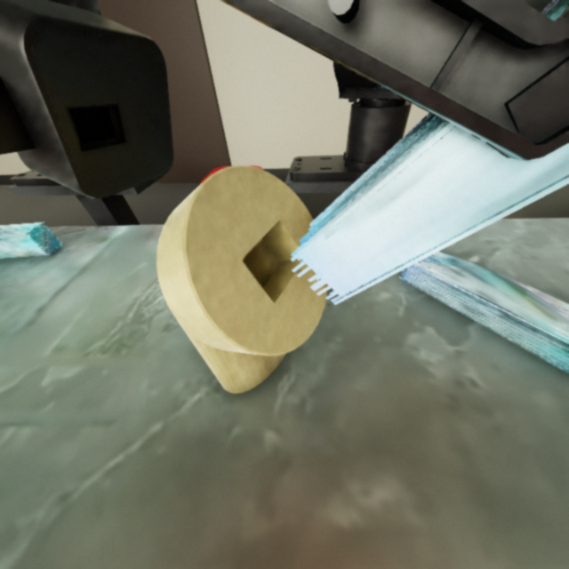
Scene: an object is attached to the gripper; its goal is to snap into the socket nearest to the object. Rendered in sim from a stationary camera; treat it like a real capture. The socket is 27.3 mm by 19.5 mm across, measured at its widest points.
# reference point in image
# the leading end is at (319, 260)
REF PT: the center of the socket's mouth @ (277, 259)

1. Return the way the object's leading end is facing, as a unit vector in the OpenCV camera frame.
[-0.59, 0.45, 0.67]

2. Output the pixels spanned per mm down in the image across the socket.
2.7

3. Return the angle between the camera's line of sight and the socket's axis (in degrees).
47

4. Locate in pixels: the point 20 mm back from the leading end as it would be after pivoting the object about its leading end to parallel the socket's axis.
(389, 242)

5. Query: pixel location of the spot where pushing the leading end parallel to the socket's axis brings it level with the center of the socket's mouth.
(273, 272)

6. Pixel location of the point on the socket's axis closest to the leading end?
(322, 245)

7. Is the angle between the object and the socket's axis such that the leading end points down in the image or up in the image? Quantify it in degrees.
19° down

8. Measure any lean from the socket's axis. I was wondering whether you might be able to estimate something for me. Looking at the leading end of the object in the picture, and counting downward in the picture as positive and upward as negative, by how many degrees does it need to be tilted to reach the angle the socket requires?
-19°

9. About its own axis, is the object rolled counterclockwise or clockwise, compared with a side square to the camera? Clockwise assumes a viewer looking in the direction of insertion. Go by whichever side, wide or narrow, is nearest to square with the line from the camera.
Counterclockwise

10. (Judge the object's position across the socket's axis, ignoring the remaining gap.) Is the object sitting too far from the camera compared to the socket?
No

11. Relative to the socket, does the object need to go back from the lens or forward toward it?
Back from the lens, 4.1 mm.
